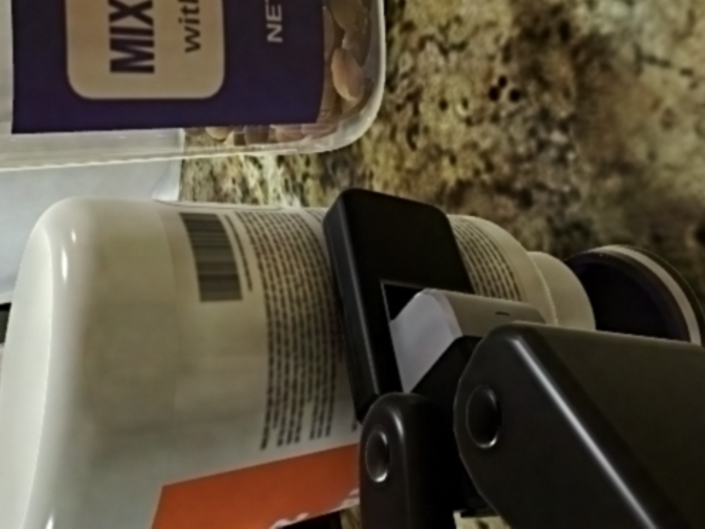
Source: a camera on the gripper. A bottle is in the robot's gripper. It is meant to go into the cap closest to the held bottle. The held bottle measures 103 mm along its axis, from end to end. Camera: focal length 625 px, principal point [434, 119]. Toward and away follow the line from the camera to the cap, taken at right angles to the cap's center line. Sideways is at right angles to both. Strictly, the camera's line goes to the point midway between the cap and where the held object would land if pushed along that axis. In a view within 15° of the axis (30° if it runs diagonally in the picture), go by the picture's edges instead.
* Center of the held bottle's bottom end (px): [535, 326]
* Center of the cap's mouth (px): [603, 336]
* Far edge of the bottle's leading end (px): [488, 346]
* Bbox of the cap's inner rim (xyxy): [545, 262, 672, 412]
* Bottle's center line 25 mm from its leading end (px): [456, 334]
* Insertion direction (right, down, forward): [0.75, -0.03, 0.66]
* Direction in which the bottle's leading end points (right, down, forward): [0.77, 0.13, 0.62]
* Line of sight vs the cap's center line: 38.5°
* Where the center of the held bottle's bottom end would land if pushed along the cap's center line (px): [571, 312]
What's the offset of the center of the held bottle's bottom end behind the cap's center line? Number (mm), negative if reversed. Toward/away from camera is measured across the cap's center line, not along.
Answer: +6.1
